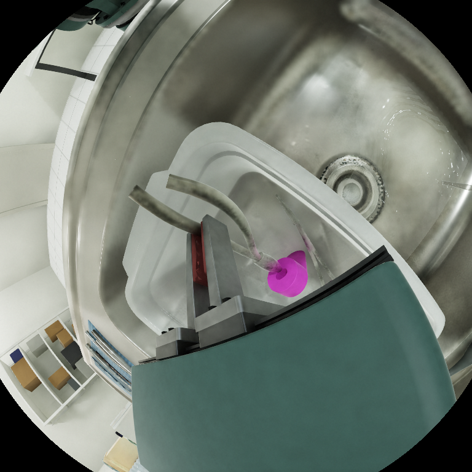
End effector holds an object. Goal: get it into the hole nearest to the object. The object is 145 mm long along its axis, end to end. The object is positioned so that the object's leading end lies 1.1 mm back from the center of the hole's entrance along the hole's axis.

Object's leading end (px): [279, 269]
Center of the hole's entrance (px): [281, 274]
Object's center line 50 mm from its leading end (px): [245, 250]
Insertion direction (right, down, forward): [0.74, 0.46, 0.49]
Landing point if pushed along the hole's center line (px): [280, 270]
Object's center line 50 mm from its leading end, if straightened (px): [242, 247]
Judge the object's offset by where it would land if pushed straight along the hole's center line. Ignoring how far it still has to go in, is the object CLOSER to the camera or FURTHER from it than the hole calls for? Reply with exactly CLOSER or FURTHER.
FURTHER
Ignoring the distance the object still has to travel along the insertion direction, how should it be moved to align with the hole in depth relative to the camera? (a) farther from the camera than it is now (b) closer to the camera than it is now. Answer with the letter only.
b
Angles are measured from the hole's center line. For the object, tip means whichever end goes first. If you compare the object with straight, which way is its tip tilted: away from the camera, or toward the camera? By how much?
Away from the camera, 6 degrees
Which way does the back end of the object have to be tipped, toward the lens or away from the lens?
Away from the lens
